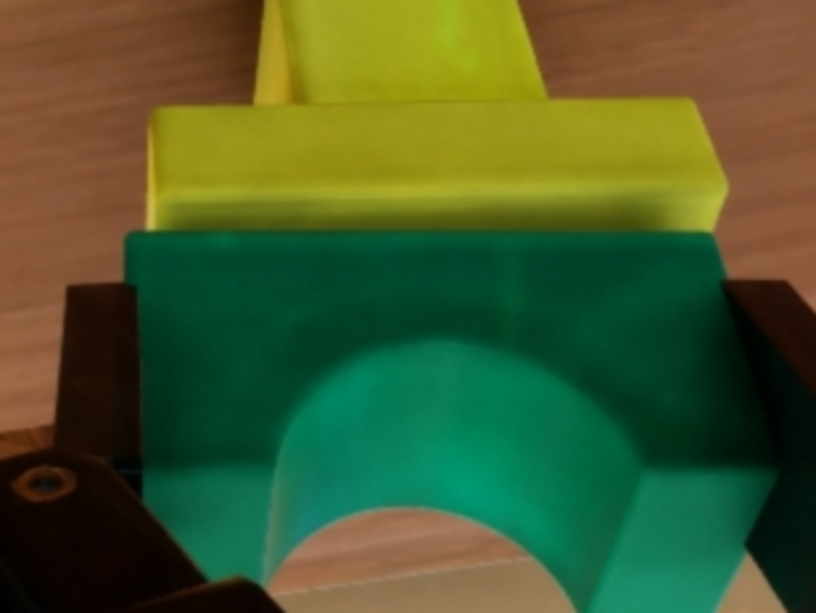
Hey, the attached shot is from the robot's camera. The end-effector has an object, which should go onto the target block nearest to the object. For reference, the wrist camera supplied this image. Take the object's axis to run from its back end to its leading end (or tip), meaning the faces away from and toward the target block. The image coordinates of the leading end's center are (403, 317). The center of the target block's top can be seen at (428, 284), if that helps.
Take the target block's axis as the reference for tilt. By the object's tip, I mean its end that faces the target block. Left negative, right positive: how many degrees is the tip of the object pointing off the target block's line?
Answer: 1.8°
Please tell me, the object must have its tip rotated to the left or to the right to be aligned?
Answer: To the left.
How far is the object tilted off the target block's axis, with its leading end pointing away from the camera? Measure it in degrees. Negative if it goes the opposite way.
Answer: 0.5
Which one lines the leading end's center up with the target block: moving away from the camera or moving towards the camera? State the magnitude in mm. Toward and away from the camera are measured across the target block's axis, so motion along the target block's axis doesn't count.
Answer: 0 mm
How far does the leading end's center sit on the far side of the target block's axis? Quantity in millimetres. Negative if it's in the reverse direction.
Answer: 0
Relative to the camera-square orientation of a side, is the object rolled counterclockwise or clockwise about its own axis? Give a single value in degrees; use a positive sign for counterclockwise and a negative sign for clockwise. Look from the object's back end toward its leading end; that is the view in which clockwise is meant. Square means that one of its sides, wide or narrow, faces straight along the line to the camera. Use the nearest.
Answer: -12.6
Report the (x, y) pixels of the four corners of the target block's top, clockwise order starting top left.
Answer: (153, 197), (737, 185), (667, 360), (148, 373)
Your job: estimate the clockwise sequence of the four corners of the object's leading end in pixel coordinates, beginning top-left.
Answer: (123, 225), (715, 226), (649, 397), (123, 398)
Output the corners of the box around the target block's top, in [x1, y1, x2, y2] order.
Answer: [148, 185, 737, 373]
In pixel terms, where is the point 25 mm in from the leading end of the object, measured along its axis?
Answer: (432, 513)
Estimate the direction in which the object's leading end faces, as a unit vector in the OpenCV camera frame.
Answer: [-0.02, -0.73, 0.69]
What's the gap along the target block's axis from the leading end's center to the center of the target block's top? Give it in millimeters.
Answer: 4 mm
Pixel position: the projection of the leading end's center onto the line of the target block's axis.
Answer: (433, 309)
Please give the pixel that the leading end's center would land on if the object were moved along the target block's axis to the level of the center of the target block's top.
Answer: (398, 291)
